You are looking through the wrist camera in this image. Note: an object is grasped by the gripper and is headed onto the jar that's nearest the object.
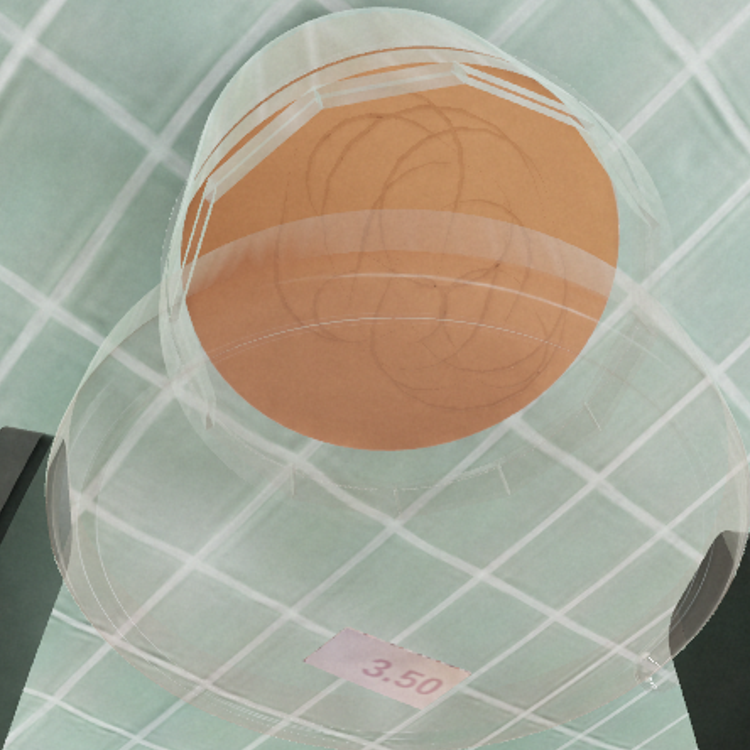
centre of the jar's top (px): (429,328)
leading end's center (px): (398,522)
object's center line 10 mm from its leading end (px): (397,584)
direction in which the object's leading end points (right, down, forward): [0.01, -0.57, 0.82]
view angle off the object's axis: 46°
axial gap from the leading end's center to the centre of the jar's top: 29 mm
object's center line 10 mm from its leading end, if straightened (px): (411,581)
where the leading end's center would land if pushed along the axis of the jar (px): (369,389)
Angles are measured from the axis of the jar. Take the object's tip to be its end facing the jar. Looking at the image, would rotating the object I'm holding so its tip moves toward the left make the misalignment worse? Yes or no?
No
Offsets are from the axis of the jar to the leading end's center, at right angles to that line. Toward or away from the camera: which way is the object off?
Away from the camera
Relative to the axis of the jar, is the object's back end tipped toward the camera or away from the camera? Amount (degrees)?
0°
